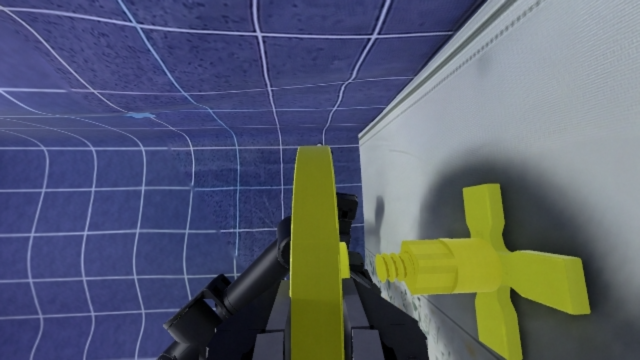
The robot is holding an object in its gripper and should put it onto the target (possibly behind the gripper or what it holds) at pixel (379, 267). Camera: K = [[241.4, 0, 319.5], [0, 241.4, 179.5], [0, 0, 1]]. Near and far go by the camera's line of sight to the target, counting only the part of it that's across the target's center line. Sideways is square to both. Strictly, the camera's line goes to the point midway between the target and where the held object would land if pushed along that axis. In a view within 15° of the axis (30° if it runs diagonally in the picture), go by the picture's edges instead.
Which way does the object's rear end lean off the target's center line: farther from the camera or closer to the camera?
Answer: Farther

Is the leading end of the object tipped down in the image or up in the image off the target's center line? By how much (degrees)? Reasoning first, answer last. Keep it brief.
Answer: Leading end at [346, 269]
30 mm back along its center line: [308, 269]
If it were straight, that would be at [308, 270]
The difference has a component of 0.5 px up in the image
At about 1.36 px/mm, that's 0.5 / 1.36 = 0.4 mm
Its rear end leans asin(0.4 / 30) = 1° that way, so its leading end points down in the image
Answer: 1° down

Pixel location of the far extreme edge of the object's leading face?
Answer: [343, 269]

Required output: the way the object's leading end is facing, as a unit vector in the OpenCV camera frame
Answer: [1.00, -0.02, 0.02]

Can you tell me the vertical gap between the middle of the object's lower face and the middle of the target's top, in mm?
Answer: 25.9

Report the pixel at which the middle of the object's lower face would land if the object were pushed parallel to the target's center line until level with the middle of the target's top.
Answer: [378, 267]
